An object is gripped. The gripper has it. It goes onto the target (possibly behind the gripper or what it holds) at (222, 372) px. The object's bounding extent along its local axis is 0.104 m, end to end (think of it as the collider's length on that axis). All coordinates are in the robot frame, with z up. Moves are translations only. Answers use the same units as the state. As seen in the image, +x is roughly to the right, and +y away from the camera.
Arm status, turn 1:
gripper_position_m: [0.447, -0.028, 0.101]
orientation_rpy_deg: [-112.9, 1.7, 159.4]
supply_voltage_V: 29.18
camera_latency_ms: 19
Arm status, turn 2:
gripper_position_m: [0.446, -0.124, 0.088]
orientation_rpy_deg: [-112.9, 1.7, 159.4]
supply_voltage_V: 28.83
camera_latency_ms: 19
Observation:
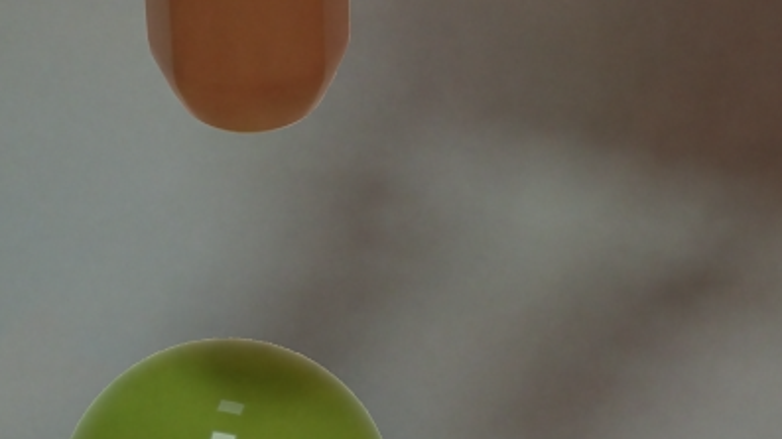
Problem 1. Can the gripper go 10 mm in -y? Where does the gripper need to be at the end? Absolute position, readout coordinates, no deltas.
[0.446, -0.134, 0.088]
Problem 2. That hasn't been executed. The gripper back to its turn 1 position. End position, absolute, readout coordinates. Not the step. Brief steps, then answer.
Now at [0.446, -0.124, 0.088]
Move by [0.001, 0.096, 0.013]
x: 0.446 + 0.001 = 0.447
y: -0.124 + 0.096 = -0.028
z: 0.088 + 0.013 = 0.101
So: [0.447, -0.028, 0.101]
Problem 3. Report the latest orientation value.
[-112.9, 1.7, 159.4]
